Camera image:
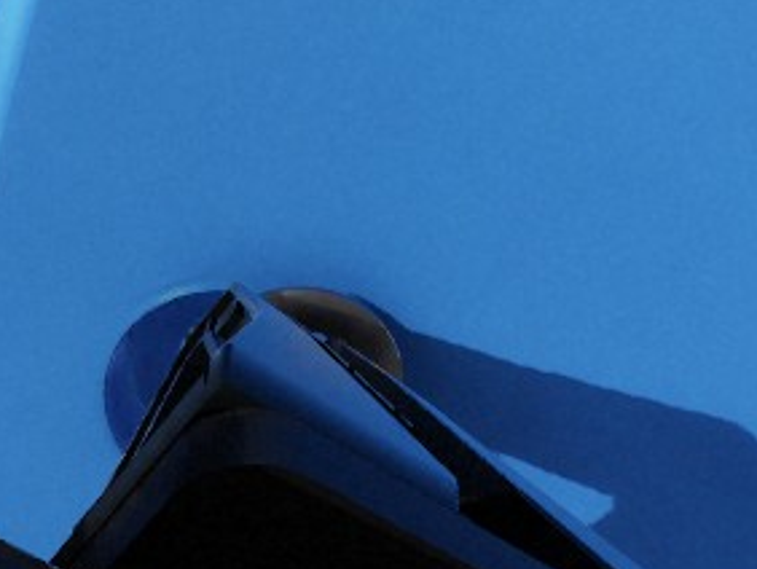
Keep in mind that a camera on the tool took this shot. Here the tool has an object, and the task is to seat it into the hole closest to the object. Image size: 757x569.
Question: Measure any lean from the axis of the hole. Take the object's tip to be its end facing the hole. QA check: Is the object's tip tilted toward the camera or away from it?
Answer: The tip is tilted 3° away from the camera.
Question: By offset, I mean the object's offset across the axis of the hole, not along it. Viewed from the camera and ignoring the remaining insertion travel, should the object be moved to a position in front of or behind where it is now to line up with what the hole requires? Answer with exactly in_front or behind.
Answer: behind
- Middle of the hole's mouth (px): (229, 409)
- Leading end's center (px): (301, 379)
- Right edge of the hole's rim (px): (354, 435)
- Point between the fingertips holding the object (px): (266, 360)
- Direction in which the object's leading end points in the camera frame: [-0.01, -0.38, 0.92]
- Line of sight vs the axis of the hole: 31°
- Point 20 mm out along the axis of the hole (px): (210, 480)
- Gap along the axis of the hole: 4 mm
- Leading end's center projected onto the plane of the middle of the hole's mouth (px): (303, 367)
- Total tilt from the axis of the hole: 4°
